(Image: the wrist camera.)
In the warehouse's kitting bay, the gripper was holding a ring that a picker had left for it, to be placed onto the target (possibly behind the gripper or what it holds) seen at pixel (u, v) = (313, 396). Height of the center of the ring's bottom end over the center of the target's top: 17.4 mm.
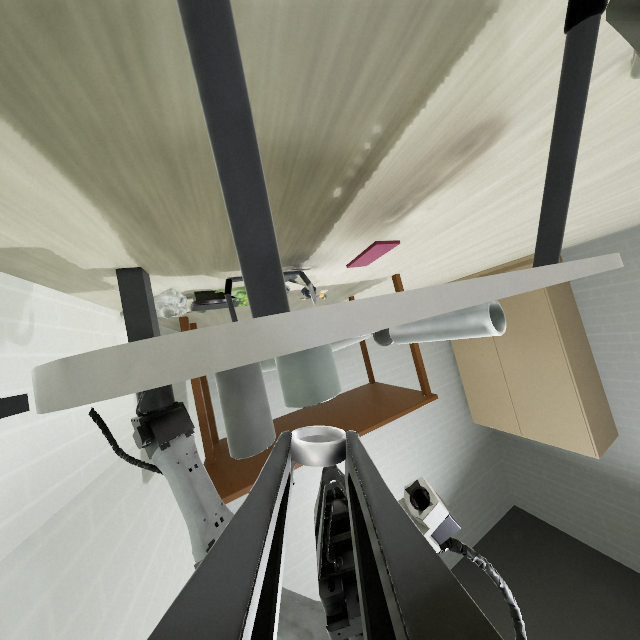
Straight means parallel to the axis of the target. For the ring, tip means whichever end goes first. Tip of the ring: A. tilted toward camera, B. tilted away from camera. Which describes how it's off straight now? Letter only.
B

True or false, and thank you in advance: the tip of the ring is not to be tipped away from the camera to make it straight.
True

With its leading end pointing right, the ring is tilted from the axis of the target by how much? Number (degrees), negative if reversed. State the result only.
14

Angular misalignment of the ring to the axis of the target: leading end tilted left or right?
right

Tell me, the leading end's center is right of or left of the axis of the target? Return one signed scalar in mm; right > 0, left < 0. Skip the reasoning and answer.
-1.5

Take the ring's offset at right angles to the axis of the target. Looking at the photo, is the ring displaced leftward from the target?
Yes
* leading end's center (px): [318, 433]
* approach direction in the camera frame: [-0.23, -0.97, 0.07]
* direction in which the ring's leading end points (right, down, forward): [0.00, -0.98, 0.22]
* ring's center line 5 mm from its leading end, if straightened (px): [321, 444]
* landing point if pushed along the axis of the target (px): [310, 395]
